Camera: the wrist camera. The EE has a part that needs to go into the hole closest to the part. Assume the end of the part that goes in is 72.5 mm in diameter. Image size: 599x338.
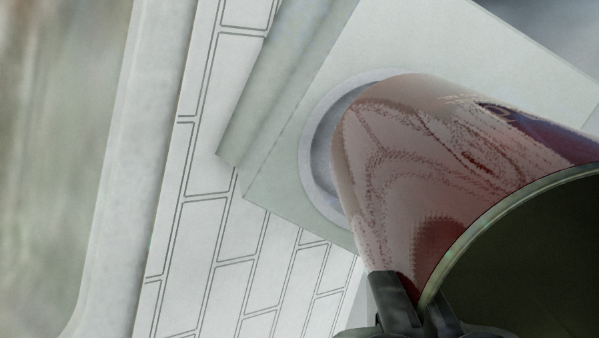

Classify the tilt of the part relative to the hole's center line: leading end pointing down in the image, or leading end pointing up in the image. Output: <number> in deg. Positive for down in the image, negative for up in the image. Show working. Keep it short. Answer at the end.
Leading end at (407, 151)
50 mm back along its center line: (449, 194)
If it were straight, that would be at (448, 192)
The difference has a component of 2.9 px down in the image
At about 2.62 px/mm, that's 2.9 / 2.62 = 1.1 mm
Its back end leans asin(1.1 / 50) = 1° that way, so its leading end points up in the image
So: -1
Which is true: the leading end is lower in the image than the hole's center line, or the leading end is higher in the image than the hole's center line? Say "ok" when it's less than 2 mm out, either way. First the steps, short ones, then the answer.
Leading end at (407, 151), hole at (384, 154)
Gap along the axis ≈ 35.6 mm
Pushed straight in, it lands at (385, 129)
Its miss has a component of 24.8 px up in the image
Scale that way ≈ 1.99 px/mm
Offset = 24.8 / 1.99 = 12.5 mm
So: higher
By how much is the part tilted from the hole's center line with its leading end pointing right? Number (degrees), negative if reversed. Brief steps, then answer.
Leading end at (407, 151)
50 mm back along its center line: (449, 194)
If it were straight, that would be at (448, 192)
The difference has a component of 1.8 px right
At about 2.7 px/mm, that's 1.8 / 2.7 = 0.7 mm
Its back end leans asin(0.7 / 50) = 1° that way, so its leading end points left
So: -1
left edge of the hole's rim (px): (309, 156)
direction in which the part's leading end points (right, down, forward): [-0.12, -0.34, 0.93]
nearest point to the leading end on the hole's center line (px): (405, 178)
